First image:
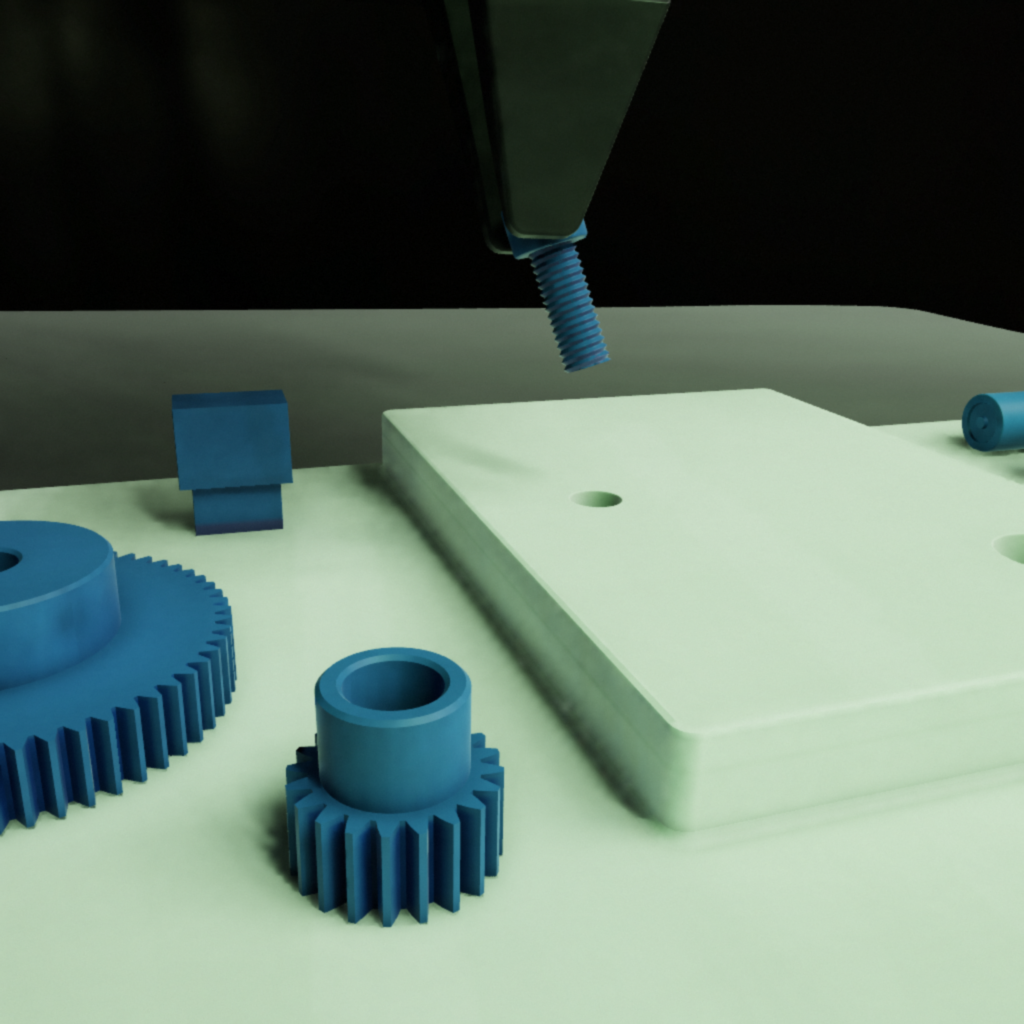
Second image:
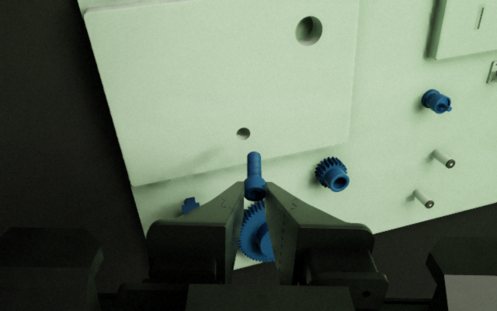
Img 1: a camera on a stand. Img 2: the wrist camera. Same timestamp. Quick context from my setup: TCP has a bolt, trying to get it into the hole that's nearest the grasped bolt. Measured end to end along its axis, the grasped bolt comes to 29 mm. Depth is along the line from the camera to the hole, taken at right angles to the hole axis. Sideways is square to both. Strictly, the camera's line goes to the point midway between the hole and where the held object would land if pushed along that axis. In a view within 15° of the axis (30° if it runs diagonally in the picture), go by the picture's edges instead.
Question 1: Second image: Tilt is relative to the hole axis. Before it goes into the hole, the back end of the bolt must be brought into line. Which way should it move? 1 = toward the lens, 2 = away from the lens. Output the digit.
1
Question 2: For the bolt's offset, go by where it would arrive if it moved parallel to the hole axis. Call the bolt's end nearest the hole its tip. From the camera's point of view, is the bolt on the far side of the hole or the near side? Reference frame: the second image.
The far side
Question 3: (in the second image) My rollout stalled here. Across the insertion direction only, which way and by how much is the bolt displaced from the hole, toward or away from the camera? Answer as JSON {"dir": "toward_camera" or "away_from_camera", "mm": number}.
{"dir": "away_from_camera", "mm": 3}
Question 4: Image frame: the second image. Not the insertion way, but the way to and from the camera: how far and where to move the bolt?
3 mm closer to the camera
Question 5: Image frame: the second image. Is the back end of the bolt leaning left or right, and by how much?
Left, 19.3°
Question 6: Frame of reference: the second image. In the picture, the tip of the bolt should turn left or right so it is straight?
left
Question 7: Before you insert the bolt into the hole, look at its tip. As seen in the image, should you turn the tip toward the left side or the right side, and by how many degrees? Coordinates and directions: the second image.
The left side, 19.3 degrees
